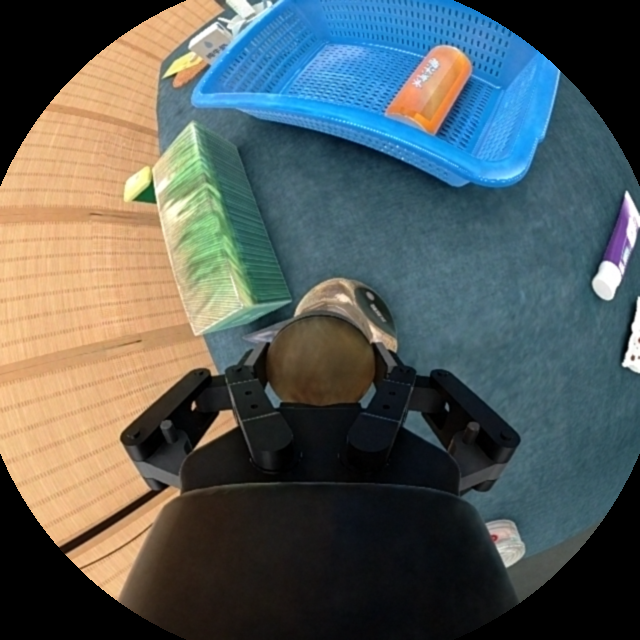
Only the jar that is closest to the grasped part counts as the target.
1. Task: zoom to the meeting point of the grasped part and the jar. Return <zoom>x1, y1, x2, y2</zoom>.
<zoom>220, 230, 420, 430</zoom>
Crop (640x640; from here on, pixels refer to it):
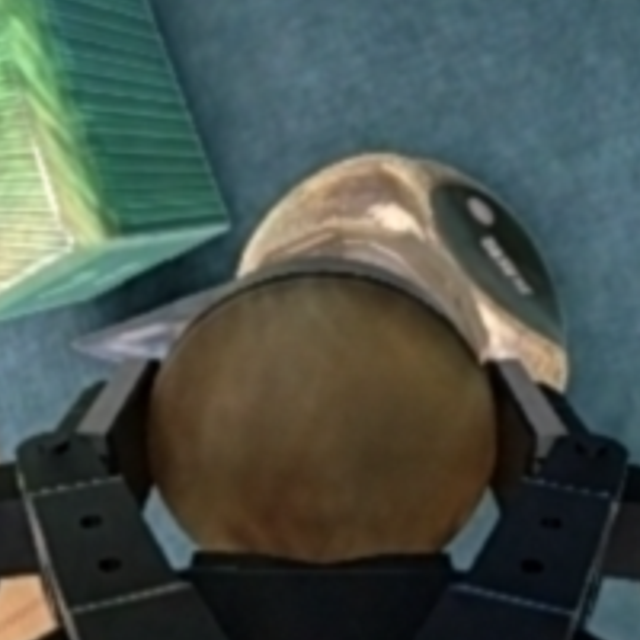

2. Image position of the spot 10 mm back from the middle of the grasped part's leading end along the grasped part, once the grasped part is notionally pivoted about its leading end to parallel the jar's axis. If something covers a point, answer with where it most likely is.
(303, 429)

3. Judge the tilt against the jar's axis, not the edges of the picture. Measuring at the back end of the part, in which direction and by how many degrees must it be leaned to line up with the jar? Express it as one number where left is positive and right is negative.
+20°

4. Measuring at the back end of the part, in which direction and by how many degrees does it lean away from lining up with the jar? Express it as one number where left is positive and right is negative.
-20°

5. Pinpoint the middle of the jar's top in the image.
(345, 362)

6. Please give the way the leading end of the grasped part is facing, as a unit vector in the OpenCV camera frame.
[0.01, -0.21, 0.98]

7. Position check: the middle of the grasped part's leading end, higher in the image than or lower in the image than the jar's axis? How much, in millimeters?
7.8 mm lower

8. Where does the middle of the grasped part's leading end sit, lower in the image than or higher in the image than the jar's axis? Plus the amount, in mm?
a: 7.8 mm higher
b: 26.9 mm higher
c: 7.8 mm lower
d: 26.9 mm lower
c

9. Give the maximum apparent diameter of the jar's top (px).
267

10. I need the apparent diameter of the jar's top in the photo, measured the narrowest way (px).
245

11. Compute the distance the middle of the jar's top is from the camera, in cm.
16.5 cm

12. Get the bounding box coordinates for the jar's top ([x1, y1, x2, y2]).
[225, 228, 479, 487]

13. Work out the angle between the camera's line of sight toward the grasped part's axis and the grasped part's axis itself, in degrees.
22

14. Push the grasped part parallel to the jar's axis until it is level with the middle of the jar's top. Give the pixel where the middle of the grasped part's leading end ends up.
(342, 397)

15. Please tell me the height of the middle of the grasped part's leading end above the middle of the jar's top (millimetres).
13.2

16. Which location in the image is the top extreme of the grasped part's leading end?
(321, 254)

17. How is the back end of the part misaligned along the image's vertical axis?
Tilted down

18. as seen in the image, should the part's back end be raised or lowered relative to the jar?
it should be raised.
